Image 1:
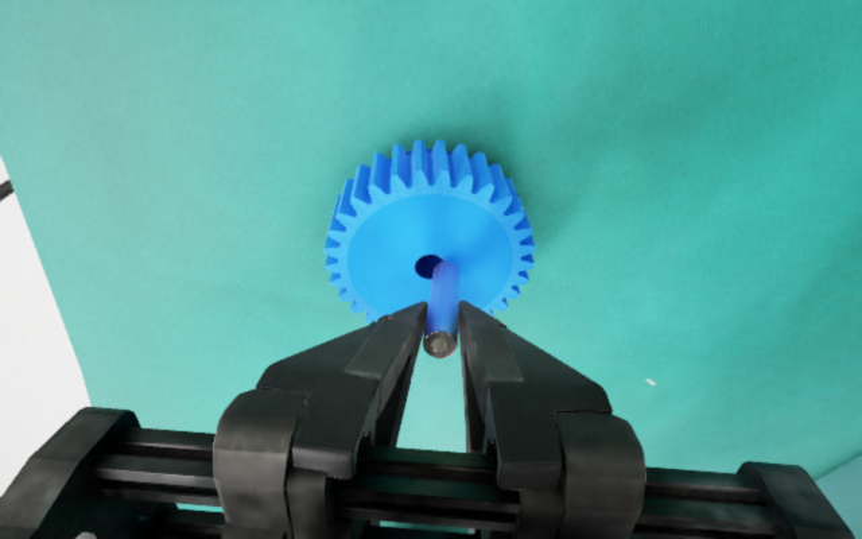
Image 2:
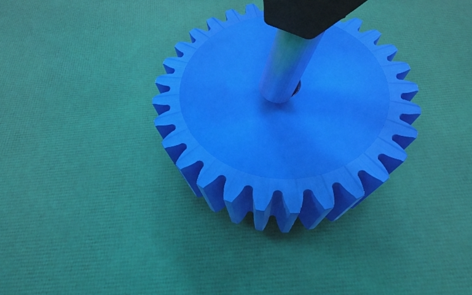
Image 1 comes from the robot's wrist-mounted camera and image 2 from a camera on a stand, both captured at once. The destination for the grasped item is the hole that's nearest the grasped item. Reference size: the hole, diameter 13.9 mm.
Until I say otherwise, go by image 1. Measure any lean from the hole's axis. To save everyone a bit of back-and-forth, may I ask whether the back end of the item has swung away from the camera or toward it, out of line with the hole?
Toward

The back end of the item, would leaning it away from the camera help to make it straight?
Yes

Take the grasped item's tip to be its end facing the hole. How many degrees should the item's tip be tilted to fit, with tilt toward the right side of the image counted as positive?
-6°

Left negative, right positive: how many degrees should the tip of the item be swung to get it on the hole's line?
-6°

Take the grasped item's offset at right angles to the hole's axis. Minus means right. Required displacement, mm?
7.2 mm

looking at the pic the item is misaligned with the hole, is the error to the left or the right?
to the right

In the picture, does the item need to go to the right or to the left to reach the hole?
It needs to go to the left.
